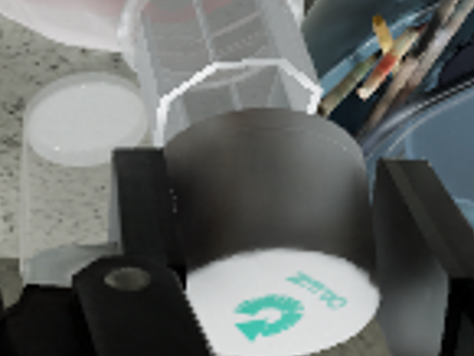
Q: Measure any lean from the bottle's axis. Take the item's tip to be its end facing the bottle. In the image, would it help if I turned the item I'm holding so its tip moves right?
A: No

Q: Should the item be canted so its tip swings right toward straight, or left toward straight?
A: Left

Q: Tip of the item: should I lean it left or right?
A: Left.
